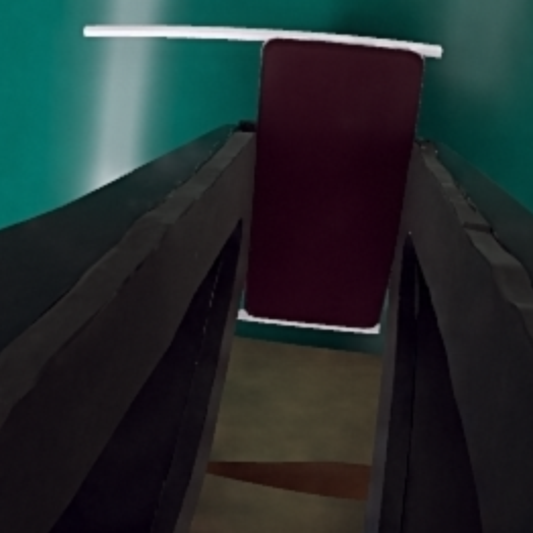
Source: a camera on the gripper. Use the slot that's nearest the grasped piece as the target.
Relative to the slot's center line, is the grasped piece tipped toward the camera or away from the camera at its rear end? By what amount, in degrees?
Away, 12.4 degrees

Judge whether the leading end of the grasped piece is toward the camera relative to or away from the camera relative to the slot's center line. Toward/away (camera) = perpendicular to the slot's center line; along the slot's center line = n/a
Away

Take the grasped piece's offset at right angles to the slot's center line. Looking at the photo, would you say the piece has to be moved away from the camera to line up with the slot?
No
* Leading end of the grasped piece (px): (237, 319)
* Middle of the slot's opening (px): (320, 477)
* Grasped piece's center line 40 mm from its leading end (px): (256, 57)
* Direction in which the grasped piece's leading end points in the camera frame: [-0.06, 0.96, 0.29]
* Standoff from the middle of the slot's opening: 32.6 mm
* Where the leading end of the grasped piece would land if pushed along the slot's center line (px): (232, 438)
